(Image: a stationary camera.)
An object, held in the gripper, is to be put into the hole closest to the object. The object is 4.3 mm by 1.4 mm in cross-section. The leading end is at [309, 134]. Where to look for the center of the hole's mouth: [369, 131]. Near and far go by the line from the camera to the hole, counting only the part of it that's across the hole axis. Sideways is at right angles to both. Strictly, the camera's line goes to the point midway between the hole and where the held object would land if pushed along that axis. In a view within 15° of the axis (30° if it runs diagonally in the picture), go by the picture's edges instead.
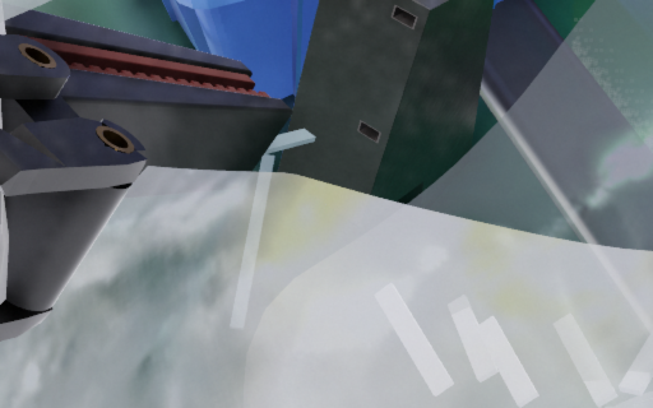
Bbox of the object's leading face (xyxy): [302, 128, 315, 141]
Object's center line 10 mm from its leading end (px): [284, 141]
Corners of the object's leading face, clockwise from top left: [304, 128], [315, 137], [314, 141], [302, 132]
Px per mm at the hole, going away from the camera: 2.8
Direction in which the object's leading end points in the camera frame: [0.61, -0.21, 0.77]
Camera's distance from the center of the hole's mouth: 26.9 cm
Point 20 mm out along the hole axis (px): [326, 158]
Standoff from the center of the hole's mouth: 20.9 mm
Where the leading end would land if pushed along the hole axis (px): [354, 108]

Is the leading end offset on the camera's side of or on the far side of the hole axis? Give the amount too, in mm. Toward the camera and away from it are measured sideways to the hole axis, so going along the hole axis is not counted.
Far side, 0.1 mm

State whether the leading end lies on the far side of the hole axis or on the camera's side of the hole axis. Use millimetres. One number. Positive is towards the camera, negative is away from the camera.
-0.1

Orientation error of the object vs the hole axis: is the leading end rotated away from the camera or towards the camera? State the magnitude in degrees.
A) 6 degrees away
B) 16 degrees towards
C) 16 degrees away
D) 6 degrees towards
A

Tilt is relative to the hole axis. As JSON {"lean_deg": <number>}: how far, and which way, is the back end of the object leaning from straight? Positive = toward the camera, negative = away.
{"lean_deg": 6}

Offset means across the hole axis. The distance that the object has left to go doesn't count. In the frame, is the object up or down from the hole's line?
It's up from the line in the frame.

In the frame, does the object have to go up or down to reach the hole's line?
It has to go down in the frame.

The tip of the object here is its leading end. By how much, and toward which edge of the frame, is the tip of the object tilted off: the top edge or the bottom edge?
10° toward the bottom edge
